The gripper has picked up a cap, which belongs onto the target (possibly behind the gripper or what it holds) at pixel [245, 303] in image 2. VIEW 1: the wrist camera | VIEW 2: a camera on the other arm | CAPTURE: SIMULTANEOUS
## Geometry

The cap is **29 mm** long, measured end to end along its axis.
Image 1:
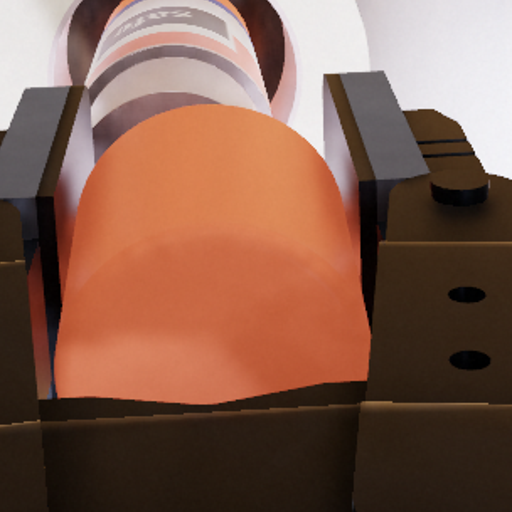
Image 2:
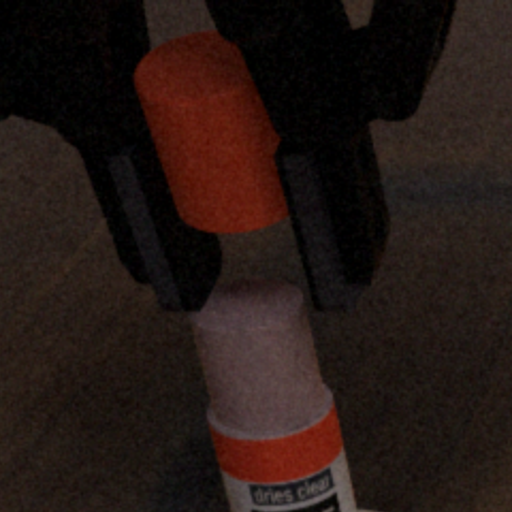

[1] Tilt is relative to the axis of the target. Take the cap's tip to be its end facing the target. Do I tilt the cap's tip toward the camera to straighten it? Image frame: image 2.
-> Yes.

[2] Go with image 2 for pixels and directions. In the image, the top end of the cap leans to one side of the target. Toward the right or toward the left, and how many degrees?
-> Toward the left, 4°

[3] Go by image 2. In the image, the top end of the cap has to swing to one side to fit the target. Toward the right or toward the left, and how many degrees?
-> Toward the right, 4°

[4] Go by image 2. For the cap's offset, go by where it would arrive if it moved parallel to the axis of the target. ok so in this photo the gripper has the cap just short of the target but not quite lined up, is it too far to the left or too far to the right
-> too far to the right
